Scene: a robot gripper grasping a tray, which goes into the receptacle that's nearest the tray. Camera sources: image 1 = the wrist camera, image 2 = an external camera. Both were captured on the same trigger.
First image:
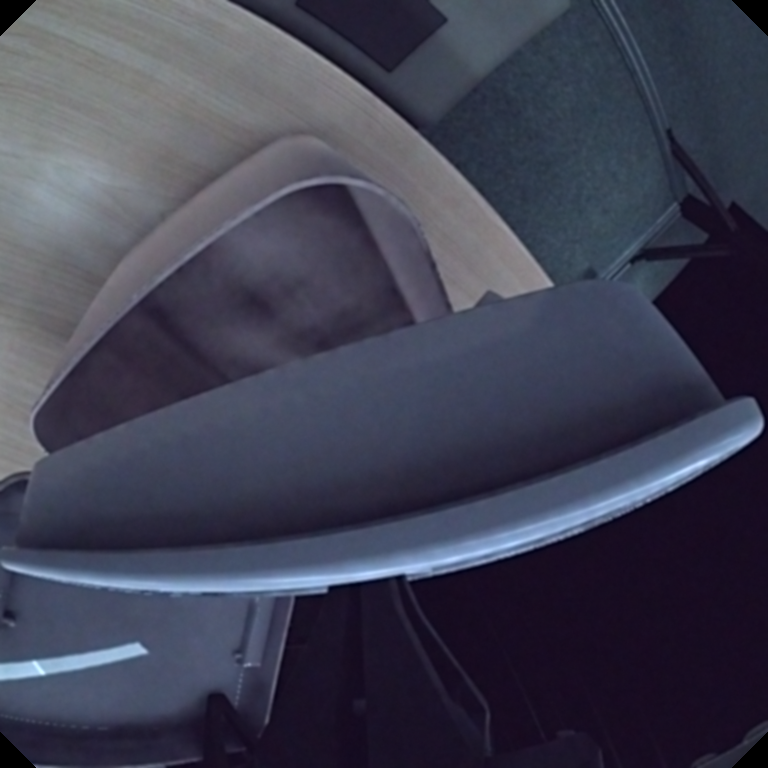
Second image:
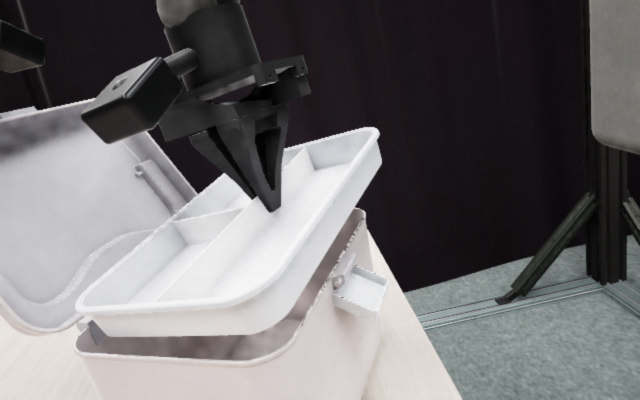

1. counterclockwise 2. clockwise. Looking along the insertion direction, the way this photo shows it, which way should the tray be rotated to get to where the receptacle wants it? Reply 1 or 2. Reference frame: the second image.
1
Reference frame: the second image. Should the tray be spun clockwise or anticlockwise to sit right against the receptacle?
anticlockwise
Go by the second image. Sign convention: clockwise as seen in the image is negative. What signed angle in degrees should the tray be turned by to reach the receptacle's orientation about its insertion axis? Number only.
6
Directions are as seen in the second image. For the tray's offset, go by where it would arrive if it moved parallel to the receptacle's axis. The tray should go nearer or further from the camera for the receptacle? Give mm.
Further, 13.0 mm.
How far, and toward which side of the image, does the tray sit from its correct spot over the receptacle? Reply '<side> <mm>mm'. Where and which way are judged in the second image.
right 18.4mm
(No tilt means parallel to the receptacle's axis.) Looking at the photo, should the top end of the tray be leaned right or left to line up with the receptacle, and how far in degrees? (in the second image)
Right, 11°
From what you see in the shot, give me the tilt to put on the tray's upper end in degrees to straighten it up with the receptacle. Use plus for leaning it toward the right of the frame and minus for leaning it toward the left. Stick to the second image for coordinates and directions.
11°
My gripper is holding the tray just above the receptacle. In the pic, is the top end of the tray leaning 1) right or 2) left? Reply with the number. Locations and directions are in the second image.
2
